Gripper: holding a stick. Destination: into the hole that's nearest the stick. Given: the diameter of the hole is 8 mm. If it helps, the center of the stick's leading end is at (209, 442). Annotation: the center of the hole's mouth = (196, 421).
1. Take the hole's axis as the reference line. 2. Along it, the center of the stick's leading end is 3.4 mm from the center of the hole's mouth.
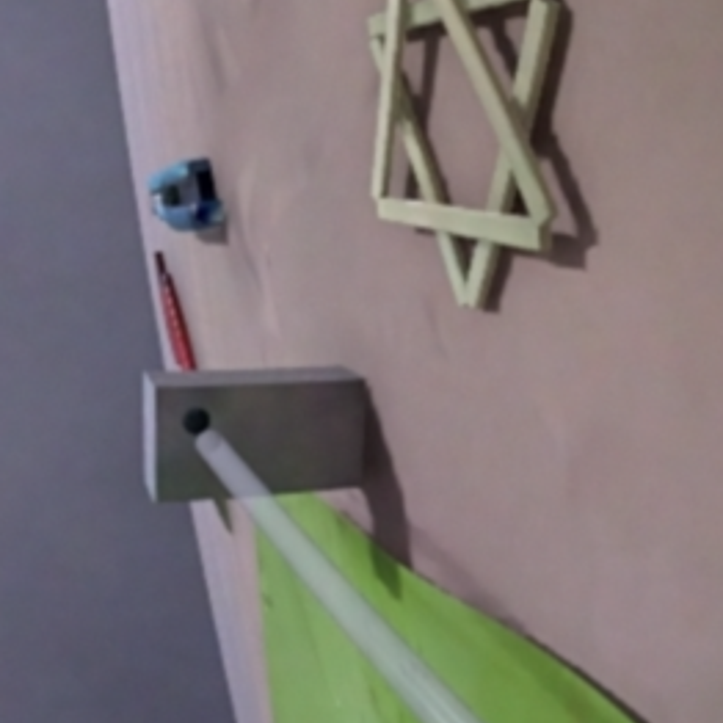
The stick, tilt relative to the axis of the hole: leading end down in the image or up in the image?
up

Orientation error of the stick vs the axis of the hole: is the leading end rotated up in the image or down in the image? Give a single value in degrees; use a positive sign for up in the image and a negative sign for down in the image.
9

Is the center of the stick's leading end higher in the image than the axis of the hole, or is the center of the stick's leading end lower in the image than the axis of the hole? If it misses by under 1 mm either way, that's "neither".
lower

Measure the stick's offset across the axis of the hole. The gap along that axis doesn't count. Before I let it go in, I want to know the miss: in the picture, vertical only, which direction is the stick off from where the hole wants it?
Down

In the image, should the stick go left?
Yes

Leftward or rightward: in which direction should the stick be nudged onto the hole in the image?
Leftward

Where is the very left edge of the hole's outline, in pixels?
(182, 422)

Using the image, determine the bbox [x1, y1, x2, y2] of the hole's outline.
[182, 407, 210, 435]

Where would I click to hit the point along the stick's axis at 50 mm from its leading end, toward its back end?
(283, 531)

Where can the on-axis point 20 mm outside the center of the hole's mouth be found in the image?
(211, 441)

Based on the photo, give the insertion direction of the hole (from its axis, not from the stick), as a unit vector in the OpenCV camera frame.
[-0.26, -0.04, 0.96]

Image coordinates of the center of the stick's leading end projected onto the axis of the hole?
(198, 424)

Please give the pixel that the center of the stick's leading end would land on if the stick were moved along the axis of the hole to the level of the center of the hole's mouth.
(206, 438)

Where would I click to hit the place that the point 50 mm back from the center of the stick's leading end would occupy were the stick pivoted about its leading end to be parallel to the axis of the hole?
(256, 504)

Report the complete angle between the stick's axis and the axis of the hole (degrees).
12°
